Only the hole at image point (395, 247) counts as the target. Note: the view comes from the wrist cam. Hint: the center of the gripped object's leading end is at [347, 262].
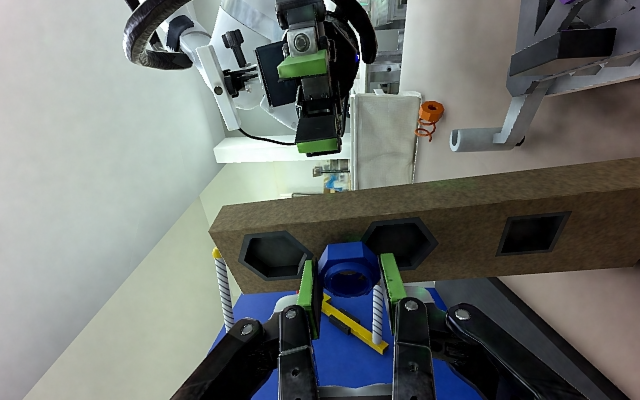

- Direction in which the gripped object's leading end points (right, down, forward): [0.04, -0.57, 0.82]
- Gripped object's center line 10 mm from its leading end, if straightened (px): [348, 275]
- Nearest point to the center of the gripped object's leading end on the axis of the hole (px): [398, 260]
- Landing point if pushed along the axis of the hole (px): [346, 249]
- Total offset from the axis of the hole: 0.0308 m
